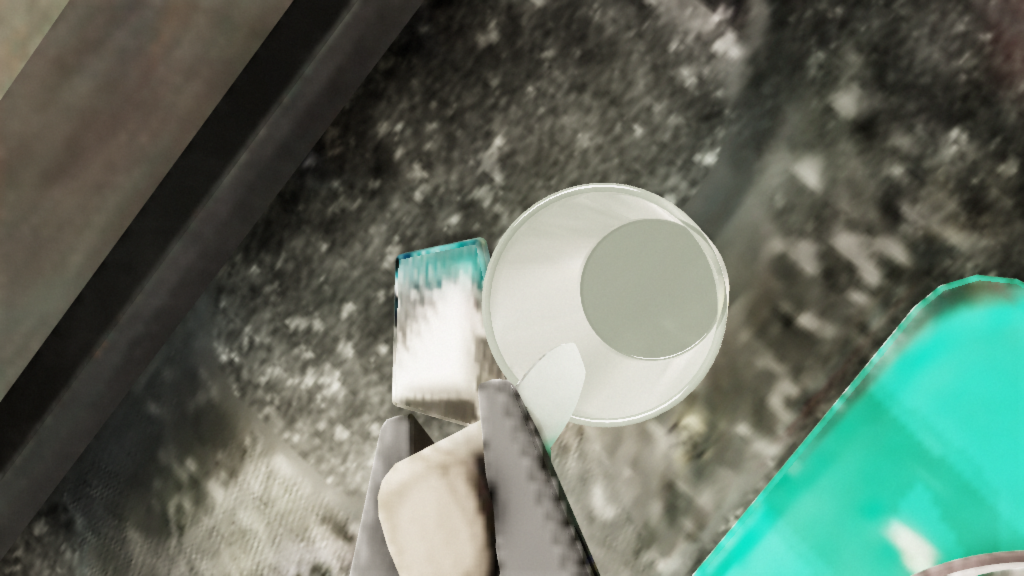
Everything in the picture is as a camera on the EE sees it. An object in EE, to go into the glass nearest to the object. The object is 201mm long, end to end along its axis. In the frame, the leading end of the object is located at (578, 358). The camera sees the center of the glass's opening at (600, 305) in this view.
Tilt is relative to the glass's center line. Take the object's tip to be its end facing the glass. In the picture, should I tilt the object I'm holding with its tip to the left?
No
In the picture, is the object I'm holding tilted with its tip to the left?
Yes
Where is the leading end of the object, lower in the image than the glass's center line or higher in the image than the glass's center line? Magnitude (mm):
Lower, 14.3 mm
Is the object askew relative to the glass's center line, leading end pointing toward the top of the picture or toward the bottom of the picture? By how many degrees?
Down, 2°
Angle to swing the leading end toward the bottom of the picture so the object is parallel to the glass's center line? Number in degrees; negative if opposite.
-2
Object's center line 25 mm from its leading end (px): (571, 364)
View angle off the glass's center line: 9°
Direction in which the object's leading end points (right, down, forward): [0.13, 0.01, 0.99]
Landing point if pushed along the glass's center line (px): (580, 358)
